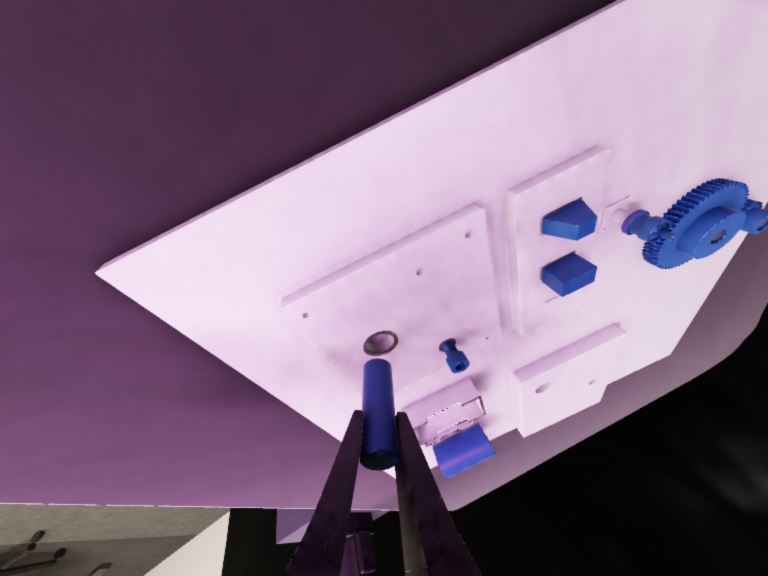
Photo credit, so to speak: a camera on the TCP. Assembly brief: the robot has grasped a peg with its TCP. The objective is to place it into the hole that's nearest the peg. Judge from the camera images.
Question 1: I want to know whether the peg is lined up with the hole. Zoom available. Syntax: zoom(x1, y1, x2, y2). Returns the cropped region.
zoom(330, 310, 520, 500)
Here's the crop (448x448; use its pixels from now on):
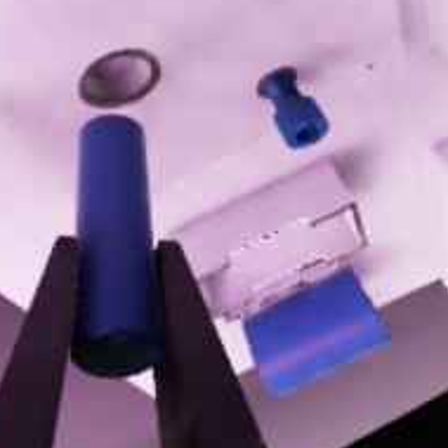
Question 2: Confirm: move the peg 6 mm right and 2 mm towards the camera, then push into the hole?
No. Swing the peg's back end 12° right and 9° away from the camera, pivoting on its leading end. Then make that move, and slide it straight in.
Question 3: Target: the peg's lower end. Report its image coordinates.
[111, 136]
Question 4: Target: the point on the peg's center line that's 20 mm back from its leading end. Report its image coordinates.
[113, 208]
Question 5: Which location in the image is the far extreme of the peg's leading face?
[118, 158]
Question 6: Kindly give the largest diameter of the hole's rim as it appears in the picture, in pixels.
67
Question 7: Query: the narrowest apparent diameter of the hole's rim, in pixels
43
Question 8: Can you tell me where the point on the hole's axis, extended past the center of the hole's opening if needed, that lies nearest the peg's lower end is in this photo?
[134, 123]
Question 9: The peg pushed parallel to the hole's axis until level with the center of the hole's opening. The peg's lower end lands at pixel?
[98, 93]
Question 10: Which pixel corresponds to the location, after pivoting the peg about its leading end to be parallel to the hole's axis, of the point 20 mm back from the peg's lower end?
[134, 211]
